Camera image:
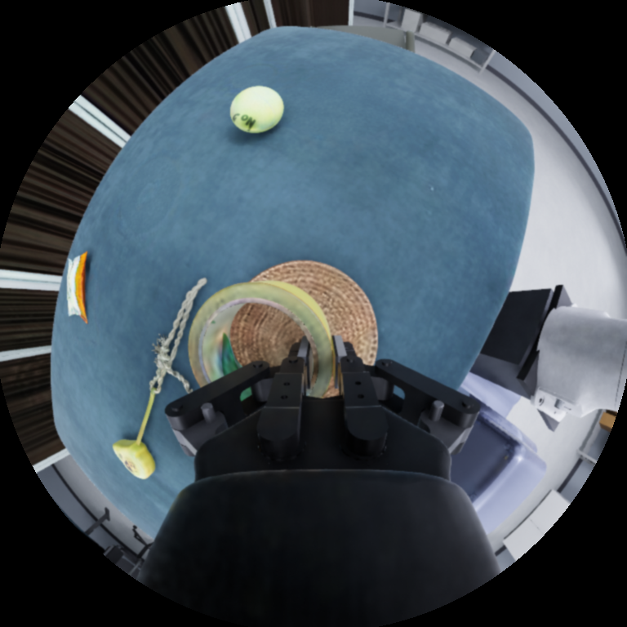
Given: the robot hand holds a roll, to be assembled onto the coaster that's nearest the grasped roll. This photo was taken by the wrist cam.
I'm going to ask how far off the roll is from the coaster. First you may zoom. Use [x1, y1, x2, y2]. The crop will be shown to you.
[160, 170, 440, 450]
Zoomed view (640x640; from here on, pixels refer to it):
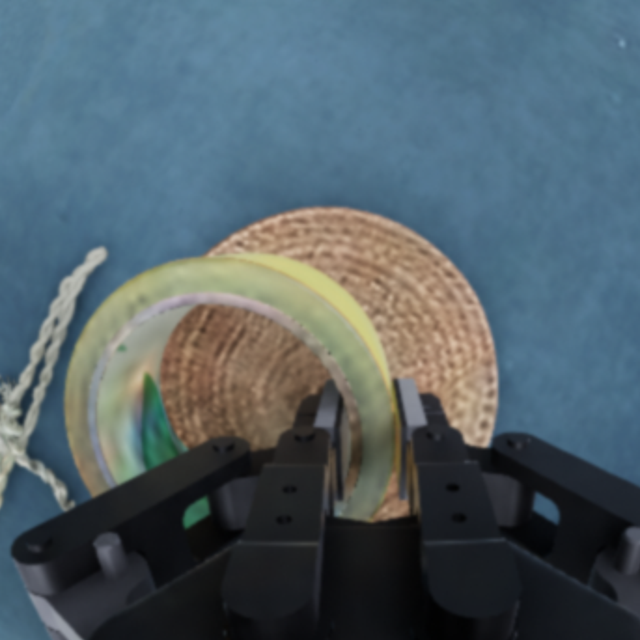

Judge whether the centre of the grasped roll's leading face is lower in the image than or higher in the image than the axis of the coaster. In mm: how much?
3.6 mm higher

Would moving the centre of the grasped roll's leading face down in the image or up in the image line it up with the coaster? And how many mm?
3.6 mm down

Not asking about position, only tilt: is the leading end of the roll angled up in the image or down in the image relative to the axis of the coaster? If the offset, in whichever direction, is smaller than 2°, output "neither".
Up

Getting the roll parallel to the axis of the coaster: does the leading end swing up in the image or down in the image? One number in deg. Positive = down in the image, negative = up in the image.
+8.2
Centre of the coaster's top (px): (316,389)
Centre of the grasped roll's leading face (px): (253,390)
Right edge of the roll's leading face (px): (391,391)
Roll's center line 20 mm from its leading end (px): (240,407)
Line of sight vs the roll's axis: 21.2°
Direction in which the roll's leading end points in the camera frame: [0.04, -0.17, 0.99]
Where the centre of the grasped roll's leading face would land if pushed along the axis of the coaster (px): (270,380)
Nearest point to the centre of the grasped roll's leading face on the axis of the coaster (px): (306,401)
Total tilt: 8.3°
